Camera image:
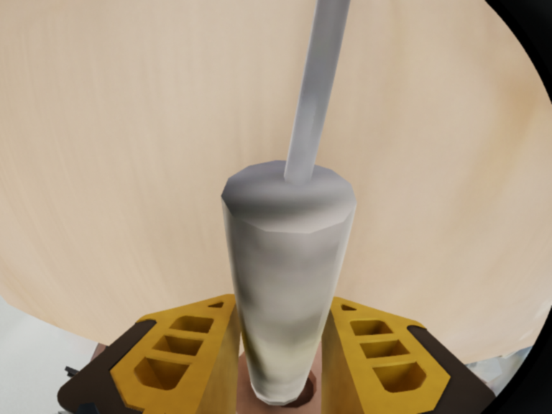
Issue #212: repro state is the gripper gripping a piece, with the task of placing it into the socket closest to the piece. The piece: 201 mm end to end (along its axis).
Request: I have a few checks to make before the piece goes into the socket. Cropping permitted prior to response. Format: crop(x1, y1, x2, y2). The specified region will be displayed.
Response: crop(180, 230, 360, 410)
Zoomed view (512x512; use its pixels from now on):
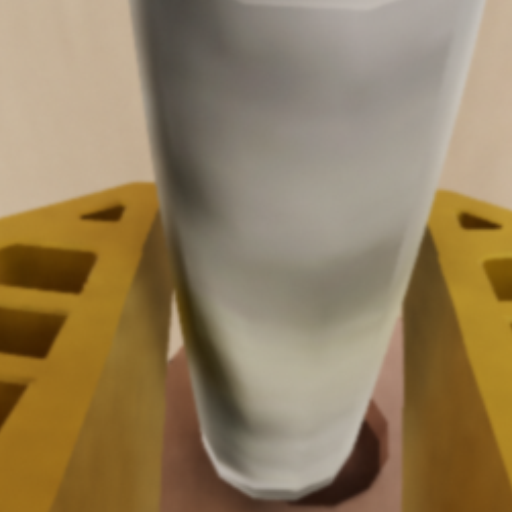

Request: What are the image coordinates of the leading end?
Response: (278, 433)

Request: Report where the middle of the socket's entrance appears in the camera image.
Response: (314, 438)

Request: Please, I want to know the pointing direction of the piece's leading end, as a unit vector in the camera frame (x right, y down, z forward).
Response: [-0.03, 0.81, 0.58]

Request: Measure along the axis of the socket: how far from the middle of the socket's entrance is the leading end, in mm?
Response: 2 mm

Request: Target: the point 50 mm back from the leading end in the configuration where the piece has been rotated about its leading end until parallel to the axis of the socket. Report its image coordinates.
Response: (288, 309)

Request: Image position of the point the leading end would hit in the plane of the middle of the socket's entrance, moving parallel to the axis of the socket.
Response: (278, 436)

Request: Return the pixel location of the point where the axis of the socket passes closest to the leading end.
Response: (315, 435)

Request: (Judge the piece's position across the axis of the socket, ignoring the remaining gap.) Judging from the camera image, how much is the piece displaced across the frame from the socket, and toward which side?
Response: 7 mm toward the left

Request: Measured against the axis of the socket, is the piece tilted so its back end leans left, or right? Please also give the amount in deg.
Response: Right, 1°

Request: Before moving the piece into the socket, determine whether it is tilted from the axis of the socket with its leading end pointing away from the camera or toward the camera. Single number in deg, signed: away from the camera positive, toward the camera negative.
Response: 1
